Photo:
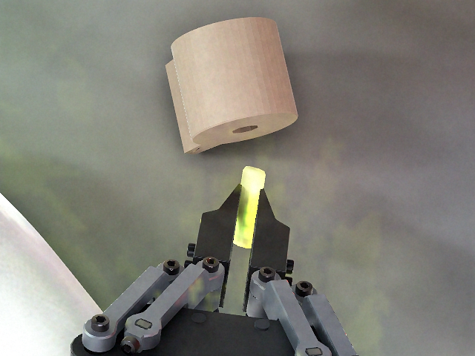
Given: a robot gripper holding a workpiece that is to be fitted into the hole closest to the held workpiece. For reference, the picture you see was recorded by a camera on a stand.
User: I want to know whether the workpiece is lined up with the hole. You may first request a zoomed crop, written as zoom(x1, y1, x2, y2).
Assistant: zoom(150, 60, 340, 250)
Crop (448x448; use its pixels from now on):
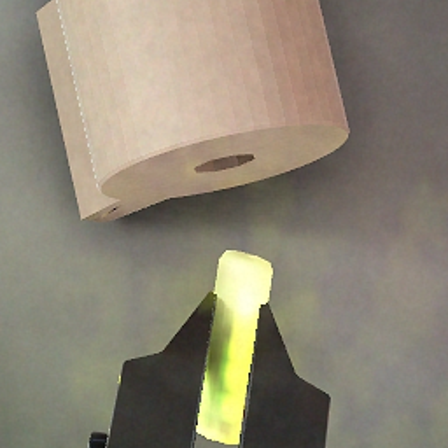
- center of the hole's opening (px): (224, 163)
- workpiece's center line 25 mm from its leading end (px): (222, 408)
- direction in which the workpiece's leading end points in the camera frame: [0.15, -0.99, -0.07]
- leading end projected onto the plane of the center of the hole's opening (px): (223, 155)
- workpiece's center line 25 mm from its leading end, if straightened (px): (280, 406)
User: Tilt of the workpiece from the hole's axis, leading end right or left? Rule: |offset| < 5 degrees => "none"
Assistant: right
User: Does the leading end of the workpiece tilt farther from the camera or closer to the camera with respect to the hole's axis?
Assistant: closer
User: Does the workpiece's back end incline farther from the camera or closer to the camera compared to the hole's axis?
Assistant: farther
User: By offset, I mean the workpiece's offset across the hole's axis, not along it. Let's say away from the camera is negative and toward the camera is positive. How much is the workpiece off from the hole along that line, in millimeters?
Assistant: +6.3 mm
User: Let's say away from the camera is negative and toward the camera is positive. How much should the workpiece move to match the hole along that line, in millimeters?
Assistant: -6.3 mm
